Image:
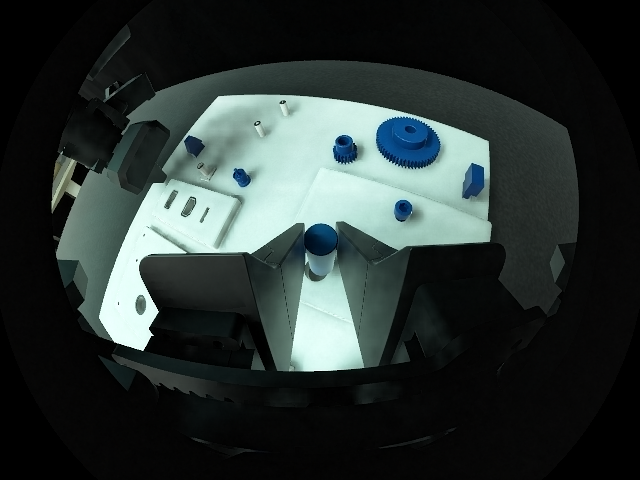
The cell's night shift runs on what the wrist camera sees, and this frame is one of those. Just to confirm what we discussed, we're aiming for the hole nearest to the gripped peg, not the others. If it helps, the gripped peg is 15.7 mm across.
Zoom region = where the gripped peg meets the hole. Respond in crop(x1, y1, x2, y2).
crop(270, 210, 370, 310)
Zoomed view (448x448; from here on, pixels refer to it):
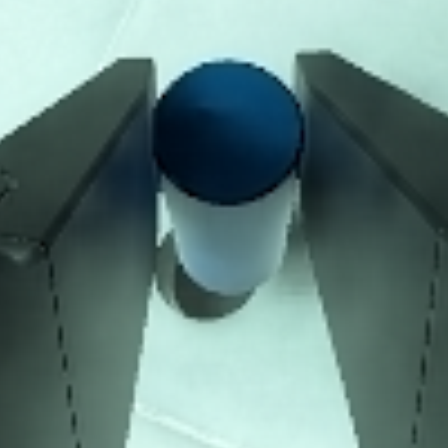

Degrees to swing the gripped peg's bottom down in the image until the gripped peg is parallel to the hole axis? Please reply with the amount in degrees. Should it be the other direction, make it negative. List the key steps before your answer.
Bottom at (231, 242)
30 mm back along its center line: (229, 183)
If it were straight, that would be at (190, 186)
The difference has a component of 1.9 px up in the image
At about 8.09 px/mm, that's 1.9 / 8.09 = 0.2 mm
Its upper end leans asin(0.2 / 30) = 0° that way
Answer: 0

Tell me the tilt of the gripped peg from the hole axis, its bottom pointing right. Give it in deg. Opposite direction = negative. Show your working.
Bottom at (231, 242)
30 mm back along its center line: (229, 183)
If it were straight, that would be at (190, 186)
The difference has a component of 37.8 px right
At about 8.3 px/mm, that's 37.8 / 8.3 = 4.6 mm
Its upper end leans asin(4.6 / 30) = 9° that way, so its bottom points left
Answer: -9

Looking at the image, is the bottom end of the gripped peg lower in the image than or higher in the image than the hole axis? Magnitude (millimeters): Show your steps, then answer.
Bottom at (231, 242), hole at (206, 266)
Gap along the axis ≈ 7.9 mm
Pushed straight in, it lands at (239, 253)
Its miss has a component of 11.5 px up in the image
Scale that way ≈ 6.31 px/mm
Offset = 11.5 / 6.31 = 1.8 mm
Answer: higher, 1.8 mm

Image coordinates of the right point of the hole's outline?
(261, 264)

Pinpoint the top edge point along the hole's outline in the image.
(207, 213)

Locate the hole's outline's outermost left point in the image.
(153, 268)

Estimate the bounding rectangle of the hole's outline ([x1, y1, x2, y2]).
[154, 214, 260, 320]

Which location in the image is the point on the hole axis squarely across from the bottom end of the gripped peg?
(197, 255)
